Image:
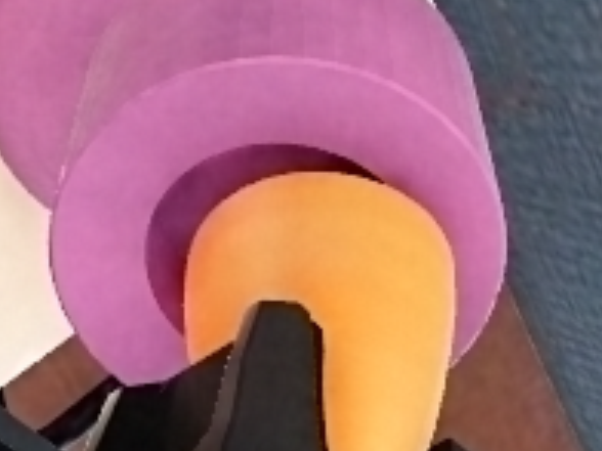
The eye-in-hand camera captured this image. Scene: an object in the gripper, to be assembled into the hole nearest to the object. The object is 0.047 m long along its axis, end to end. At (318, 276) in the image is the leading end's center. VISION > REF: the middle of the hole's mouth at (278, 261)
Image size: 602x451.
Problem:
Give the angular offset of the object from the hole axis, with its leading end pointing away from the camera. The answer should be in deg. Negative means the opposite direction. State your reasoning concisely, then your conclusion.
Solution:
If it were straight, the object would be seen about 36° from end-on
It's seen about 41° from end-on
Its back end leans 41 - 36 = 5° further from the camera, so its leading end points nearer to the camera
So: -5

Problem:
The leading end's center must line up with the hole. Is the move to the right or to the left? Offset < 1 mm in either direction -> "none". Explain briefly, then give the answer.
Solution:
Leading end at (318, 276), hole at (278, 261)
Gap along the axis ≈ 3.5 mm
Pushed straight in, it lands at (317, 261)
Its miss has a component of 39.5 px to the right
Scale that way ≈ 7.3 px/mm
Offset = 39.5 / 7.3 = 5.4 mm
So: Left

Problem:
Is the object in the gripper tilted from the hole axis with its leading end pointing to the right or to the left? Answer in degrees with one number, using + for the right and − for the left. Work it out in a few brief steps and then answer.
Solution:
Leading end at (318, 276)
10 mm back along its center line: (318, 326)
If it were straight, that would be at (319, 321)
The difference has a component of 1.5 px to the left
At about 7.74 px/mm, that's 1.5 / 7.74 = 0.2 mm
Its back end leans asin(0.2 / 10) = 1° that way, so its leading end points to the right
So: 1

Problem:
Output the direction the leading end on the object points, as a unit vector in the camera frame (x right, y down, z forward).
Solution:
[0.00, -0.58, 0.81]

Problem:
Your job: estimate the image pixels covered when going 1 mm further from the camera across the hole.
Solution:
6.0

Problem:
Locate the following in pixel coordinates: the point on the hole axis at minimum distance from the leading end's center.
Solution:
(278, 276)
